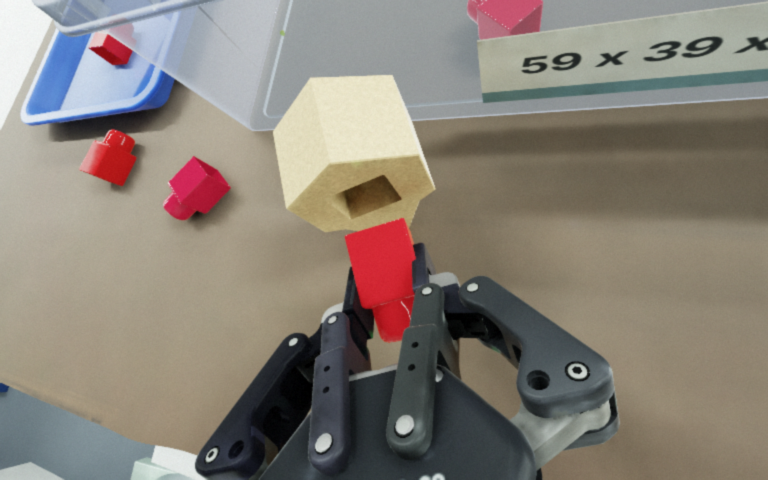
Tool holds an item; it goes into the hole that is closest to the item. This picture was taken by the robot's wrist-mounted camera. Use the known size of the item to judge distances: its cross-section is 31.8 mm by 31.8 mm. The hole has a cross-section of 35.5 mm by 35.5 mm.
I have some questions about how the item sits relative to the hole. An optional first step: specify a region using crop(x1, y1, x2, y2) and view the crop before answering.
crop(250, 130, 480, 360)
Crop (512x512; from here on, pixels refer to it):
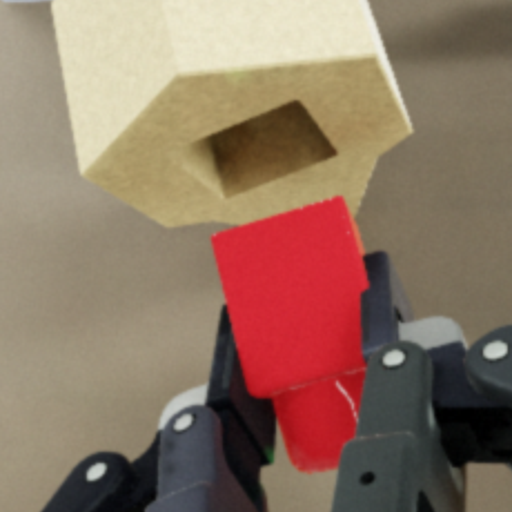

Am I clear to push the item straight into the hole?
Not yet. Tilt the item's tail end 7° toward the camera, pivoting on its leading end. Twist it 7° counterclockwise, as seen from its tail end. Move the item 2.5 mm left and 2.5 mm away from the camera. Then push it straight in.

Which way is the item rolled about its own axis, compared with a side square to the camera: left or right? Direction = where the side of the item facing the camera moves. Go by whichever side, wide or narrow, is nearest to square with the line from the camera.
left

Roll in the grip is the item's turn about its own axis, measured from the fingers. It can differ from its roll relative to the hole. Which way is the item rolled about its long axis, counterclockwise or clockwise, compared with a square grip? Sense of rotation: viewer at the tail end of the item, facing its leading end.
clockwise

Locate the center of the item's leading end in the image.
[287, 229]

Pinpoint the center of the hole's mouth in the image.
[257, 154]

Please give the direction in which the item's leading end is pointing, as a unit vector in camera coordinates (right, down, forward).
[-0.25, -0.94, 0.24]

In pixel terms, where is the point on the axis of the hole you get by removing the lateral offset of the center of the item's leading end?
[279, 236]

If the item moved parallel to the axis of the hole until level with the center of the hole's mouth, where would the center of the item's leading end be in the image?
[265, 147]
